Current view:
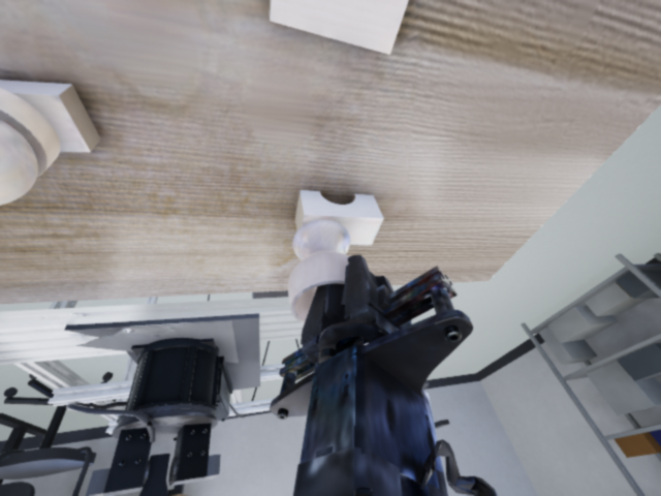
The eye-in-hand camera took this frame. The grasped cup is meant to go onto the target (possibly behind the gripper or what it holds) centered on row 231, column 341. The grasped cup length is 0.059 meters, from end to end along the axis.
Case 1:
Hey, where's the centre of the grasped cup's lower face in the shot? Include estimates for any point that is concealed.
(321, 241)
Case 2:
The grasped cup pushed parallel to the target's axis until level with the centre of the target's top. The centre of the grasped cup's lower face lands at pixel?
(320, 238)
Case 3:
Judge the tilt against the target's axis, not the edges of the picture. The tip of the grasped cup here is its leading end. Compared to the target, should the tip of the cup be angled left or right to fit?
Left.
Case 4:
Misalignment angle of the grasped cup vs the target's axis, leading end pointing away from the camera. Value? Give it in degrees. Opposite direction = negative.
5
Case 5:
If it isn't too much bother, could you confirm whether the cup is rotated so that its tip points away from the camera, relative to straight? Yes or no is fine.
Yes
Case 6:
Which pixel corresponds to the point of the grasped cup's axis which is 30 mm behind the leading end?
(325, 271)
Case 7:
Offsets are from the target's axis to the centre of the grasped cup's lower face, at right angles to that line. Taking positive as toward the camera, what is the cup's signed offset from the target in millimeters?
-1.7 mm
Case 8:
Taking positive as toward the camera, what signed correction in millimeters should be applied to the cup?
+1.7 mm
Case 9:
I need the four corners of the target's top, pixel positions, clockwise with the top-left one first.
(303, 214), (384, 218), (371, 245), (298, 244)
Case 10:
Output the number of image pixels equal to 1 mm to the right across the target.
1.3
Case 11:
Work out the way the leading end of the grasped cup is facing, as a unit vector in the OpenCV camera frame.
[-0.11, -0.68, 0.72]
